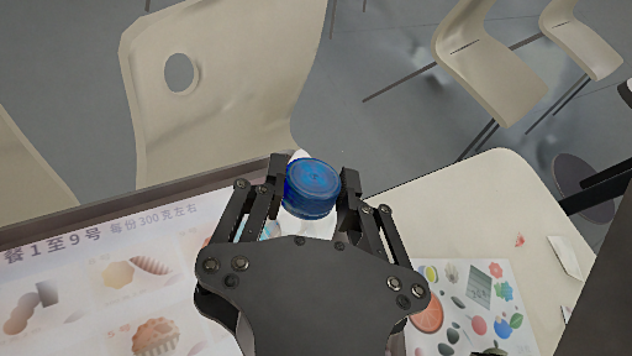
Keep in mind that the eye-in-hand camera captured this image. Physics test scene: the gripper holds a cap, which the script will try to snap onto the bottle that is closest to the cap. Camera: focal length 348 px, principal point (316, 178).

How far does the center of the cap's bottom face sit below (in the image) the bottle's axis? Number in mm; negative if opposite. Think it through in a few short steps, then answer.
Bottom at (305, 198), bottle at (290, 215)
Gap along the axis ≈ 27.1 mm
Pushed straight on, it lands at (291, 215)
Its miss has a component of 0.1 px toward the bottom of the picture
Scale that way ≈ 1.53 px/mm
Offset = 0.1 / 1.53 = 0.1 mm
So: +0.1
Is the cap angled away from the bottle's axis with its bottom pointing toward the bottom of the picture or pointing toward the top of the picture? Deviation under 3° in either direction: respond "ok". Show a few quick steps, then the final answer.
Bottom at (305, 198)
10 mm back along its center line: (310, 185)
If it were straight, that would be at (311, 190)
The difference has a component of 4.9 px toward the top of the picture
At about 1.7 px/mm, that's 4.9 / 1.7 = 2.9 mm
Its tail end leans asin(2.9 / 10) = 17° that way, so its bottom points toward the bottom of the picture
So: Down
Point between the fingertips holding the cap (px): (312, 169)
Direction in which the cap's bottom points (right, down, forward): [-0.28, 0.69, 0.67]
